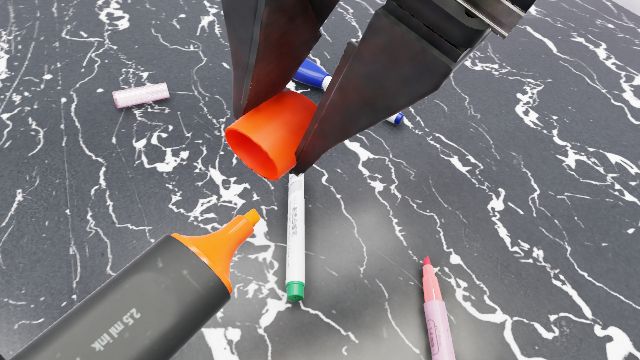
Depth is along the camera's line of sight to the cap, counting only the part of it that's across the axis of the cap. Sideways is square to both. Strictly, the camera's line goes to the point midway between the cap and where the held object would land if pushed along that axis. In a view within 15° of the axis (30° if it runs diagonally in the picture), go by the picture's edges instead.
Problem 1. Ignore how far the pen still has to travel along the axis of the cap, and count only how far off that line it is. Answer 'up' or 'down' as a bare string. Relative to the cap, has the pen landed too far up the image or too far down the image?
down
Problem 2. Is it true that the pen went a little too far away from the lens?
No
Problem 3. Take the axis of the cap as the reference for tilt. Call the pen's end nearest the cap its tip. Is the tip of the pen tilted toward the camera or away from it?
away
